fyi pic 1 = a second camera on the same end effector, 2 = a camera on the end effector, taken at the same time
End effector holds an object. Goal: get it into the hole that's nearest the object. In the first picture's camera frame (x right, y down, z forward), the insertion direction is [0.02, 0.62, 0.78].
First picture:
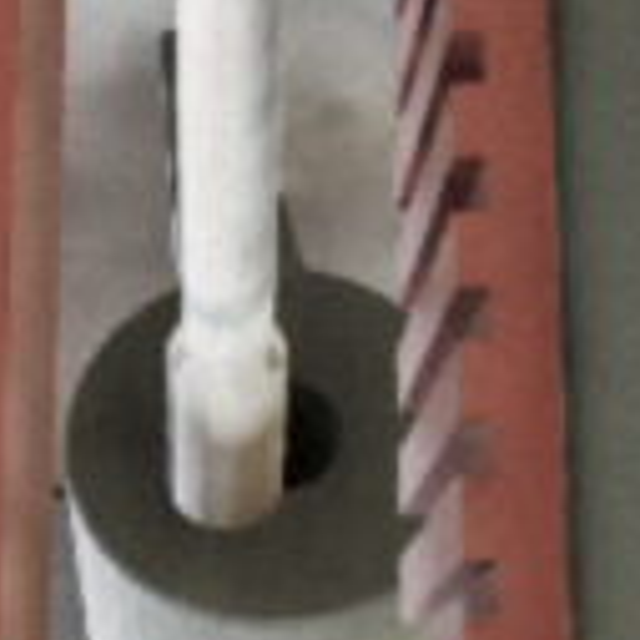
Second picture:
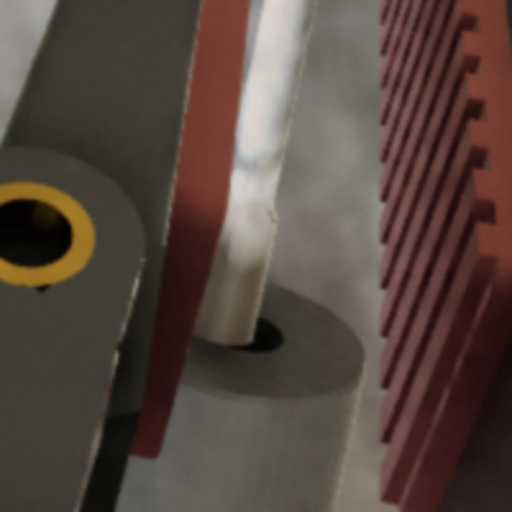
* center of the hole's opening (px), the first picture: (272, 433)
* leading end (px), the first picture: (226, 485)
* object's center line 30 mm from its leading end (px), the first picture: (230, 64)
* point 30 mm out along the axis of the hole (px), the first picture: (271, 76)
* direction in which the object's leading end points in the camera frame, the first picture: [0.00, 0.72, 0.70]
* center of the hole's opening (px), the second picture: (243, 331)
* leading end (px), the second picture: (219, 332)
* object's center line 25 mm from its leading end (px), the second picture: (278, 60)
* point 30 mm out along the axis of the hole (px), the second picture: (306, 22)
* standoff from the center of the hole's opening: 1.6 mm
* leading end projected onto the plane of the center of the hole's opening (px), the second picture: (216, 349)
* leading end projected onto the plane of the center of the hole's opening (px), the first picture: (226, 500)

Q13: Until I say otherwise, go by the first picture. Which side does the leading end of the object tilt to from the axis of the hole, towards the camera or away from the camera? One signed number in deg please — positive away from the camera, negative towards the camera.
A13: -7

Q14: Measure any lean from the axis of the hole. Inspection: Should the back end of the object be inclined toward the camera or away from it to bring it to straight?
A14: The back end should be inclined 7° toward the camera.

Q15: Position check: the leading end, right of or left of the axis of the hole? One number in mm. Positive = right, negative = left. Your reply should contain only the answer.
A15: -2.6

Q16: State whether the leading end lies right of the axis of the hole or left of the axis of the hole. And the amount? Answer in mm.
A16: left, 2.6 mm

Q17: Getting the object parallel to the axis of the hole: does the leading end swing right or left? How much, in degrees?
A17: right, 1°

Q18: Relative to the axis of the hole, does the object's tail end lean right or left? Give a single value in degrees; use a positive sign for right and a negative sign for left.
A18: 1

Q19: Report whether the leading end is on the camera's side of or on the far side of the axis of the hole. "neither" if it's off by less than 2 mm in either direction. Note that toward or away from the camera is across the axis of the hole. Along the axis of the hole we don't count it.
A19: camera's side

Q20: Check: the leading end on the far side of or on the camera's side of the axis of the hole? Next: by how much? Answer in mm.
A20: camera's side, 4.3 mm

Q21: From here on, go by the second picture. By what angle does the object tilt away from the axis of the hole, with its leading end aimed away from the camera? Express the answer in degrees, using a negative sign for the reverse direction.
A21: -7

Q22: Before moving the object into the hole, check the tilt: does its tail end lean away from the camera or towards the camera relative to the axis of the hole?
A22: away
